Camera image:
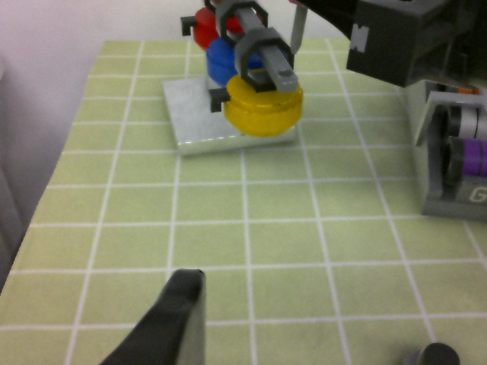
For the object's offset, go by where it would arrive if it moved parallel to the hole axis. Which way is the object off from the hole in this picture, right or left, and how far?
Right, 4 mm
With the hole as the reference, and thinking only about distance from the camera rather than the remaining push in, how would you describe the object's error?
Further from the camera than the target
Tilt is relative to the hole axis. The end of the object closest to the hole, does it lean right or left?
It leans left.
